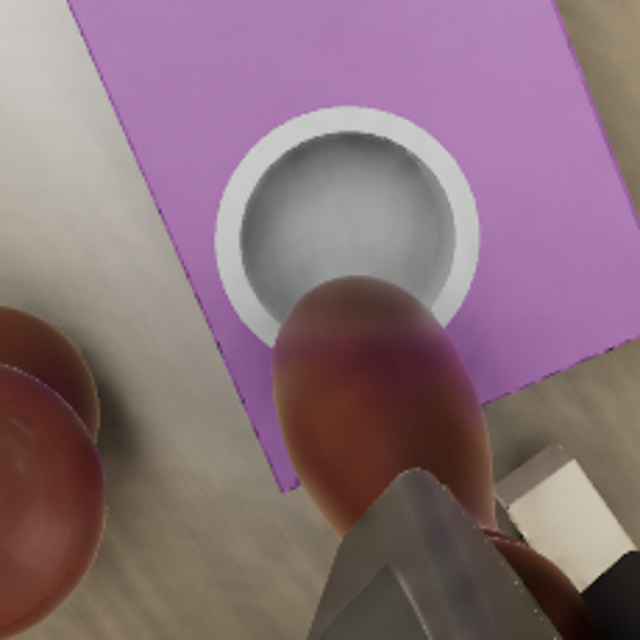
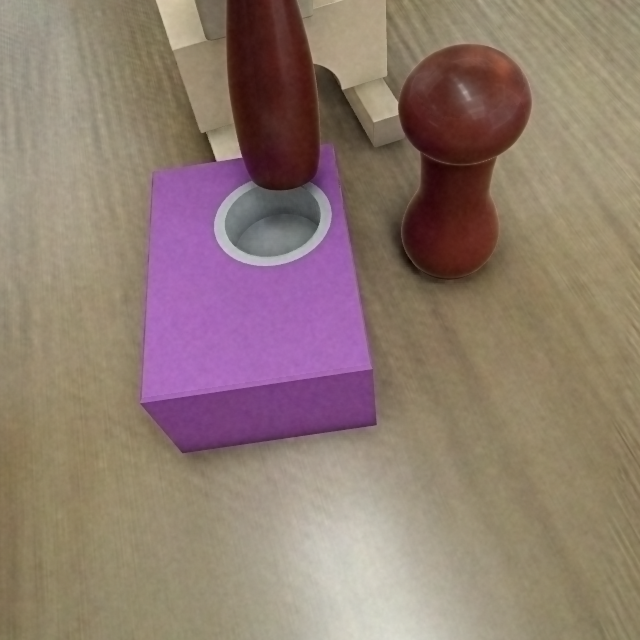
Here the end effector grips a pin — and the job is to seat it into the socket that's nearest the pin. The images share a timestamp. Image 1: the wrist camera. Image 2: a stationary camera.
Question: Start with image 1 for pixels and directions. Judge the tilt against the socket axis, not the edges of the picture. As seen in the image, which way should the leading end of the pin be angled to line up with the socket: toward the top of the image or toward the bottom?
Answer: bottom

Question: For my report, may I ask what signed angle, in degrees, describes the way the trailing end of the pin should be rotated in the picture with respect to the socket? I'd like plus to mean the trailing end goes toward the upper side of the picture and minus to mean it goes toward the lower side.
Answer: +11.4°

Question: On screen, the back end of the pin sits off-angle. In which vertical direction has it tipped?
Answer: Down

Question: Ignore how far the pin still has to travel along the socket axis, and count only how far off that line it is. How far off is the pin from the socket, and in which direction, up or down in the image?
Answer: 10.8 mm down

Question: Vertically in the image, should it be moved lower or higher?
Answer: Higher
